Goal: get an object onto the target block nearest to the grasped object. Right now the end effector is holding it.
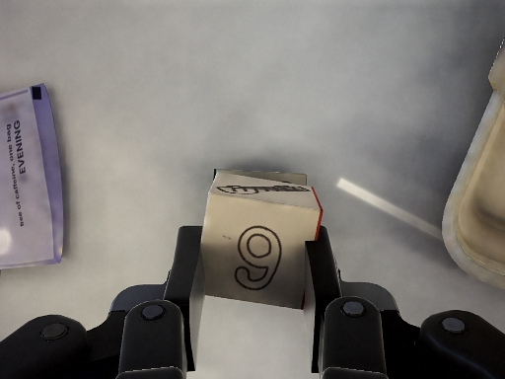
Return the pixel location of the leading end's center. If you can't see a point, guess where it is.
(257, 222)
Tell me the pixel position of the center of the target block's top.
(257, 215)
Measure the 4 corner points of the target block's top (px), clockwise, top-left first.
(213, 167), (307, 173), (302, 262), (208, 256)
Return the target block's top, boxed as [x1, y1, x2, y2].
[208, 167, 307, 262]
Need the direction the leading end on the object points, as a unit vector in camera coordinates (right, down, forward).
[0.00, -0.21, 0.98]
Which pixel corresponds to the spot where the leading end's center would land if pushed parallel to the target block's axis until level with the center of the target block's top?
(257, 220)
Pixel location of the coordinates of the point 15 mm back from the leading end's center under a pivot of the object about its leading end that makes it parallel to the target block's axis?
(256, 226)
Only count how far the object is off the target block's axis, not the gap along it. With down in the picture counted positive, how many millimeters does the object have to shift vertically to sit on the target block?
-1.8 mm
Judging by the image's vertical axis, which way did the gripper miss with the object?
Down
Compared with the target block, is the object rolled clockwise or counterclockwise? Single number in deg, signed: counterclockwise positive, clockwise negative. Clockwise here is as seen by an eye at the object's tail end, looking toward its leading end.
-6
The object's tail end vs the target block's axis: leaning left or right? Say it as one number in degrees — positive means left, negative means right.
-1
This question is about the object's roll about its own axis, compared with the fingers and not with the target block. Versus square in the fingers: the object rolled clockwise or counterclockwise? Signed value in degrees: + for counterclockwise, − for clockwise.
-10
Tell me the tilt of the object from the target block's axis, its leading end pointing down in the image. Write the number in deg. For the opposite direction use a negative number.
-11
